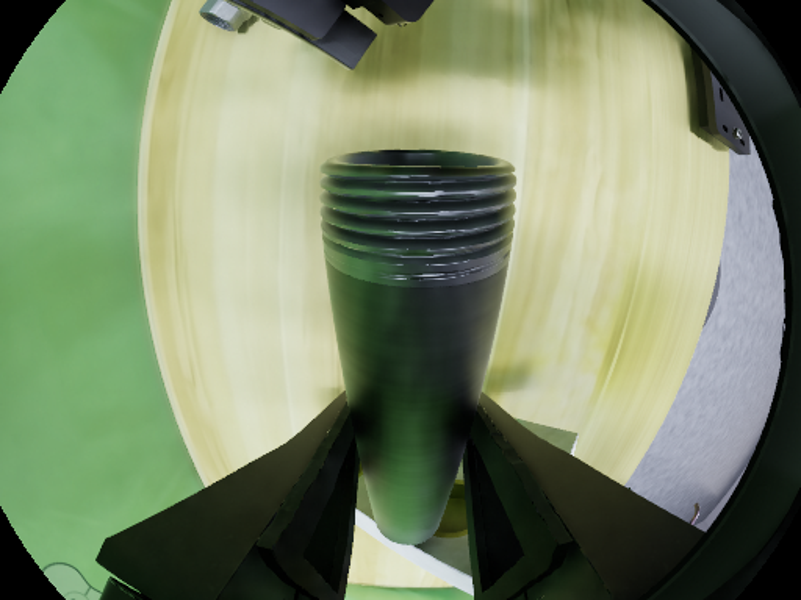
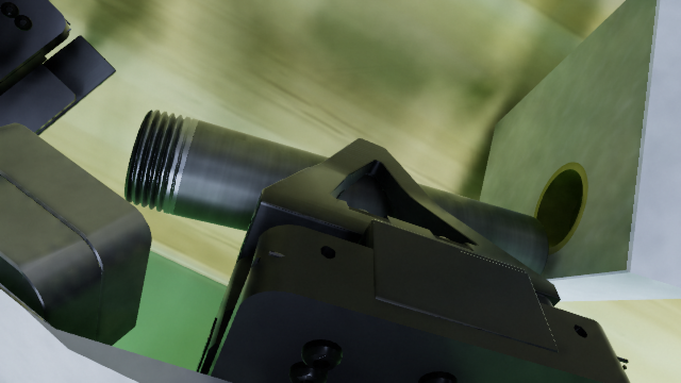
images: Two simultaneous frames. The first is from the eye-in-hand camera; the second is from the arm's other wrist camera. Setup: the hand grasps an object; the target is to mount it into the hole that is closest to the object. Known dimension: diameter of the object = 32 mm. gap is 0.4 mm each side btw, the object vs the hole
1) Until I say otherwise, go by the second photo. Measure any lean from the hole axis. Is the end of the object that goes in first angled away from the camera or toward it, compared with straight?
away

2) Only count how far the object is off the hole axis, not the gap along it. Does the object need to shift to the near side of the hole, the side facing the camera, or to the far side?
near

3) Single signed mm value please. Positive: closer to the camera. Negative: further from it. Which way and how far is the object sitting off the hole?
-5.7

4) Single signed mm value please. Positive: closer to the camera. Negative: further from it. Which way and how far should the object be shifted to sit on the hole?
5.7

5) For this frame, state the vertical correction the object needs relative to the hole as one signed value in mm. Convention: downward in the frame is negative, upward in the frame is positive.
+21.8 mm

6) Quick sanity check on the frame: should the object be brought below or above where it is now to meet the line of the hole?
Above
